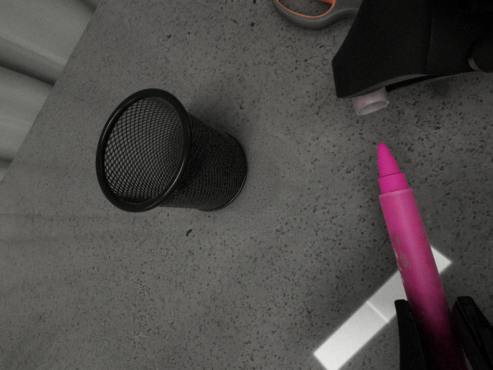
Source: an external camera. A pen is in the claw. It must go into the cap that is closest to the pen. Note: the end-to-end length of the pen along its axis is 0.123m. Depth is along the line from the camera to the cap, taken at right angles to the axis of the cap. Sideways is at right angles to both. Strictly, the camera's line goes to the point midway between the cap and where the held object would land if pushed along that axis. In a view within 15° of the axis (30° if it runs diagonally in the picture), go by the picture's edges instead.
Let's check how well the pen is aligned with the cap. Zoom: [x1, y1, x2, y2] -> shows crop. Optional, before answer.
[320, 80, 450, 210]
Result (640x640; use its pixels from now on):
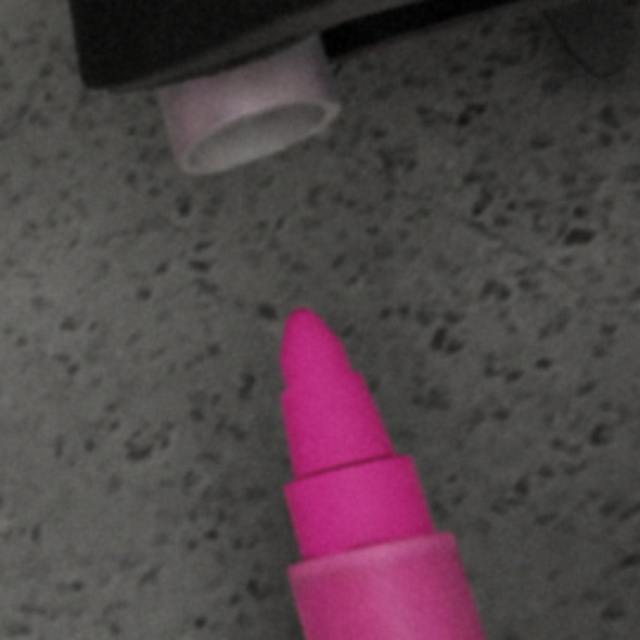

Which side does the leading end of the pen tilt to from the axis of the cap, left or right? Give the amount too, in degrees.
0 degrees

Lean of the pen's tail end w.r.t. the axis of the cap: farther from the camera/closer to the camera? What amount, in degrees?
0 degrees

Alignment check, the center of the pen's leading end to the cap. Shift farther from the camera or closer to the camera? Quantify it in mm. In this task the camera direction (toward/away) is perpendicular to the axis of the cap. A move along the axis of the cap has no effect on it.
Closer, 8.1 mm

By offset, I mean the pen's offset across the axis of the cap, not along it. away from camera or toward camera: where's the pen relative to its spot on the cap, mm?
away from camera, 8.1 mm
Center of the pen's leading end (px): (298,309)
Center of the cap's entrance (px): (255,137)
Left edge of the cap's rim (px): (187,162)
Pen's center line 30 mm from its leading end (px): (383,598)
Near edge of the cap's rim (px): (249,117)
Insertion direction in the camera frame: [-0.20, -0.97, 0.17]
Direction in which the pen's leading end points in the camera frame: [-0.19, -0.97, 0.16]
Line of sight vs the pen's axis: 79 degrees
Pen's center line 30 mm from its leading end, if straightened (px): (385,597)
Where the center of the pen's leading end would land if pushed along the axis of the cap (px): (254,164)
